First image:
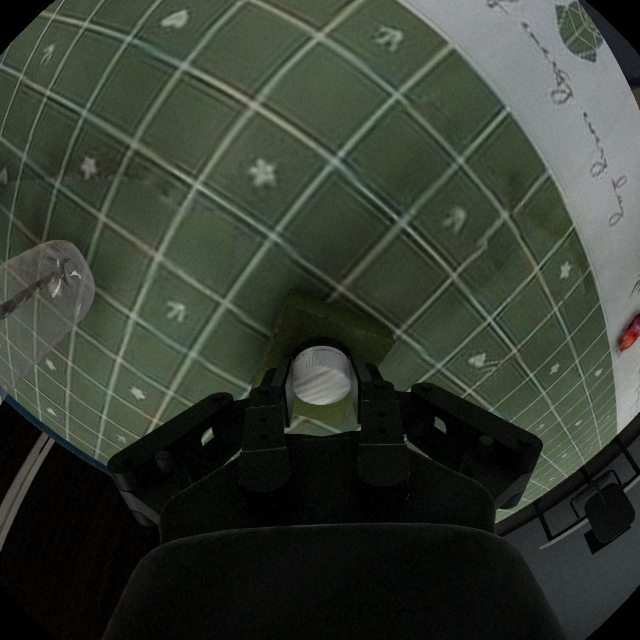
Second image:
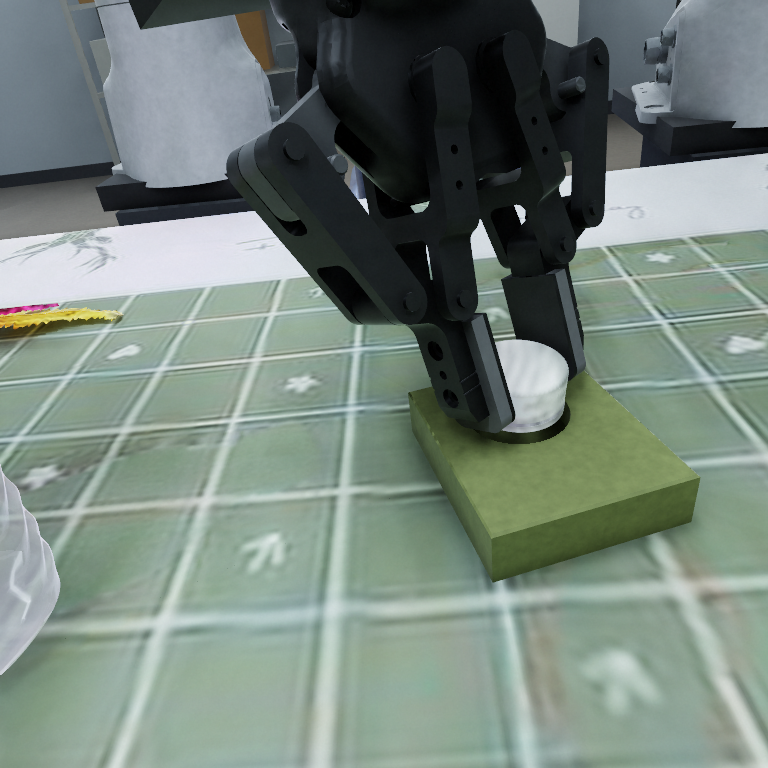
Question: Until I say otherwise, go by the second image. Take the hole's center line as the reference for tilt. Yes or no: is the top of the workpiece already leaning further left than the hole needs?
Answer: no
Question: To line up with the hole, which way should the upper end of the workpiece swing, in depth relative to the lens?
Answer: Away from the lens
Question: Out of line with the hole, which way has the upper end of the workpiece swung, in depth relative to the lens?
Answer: Toward the lens
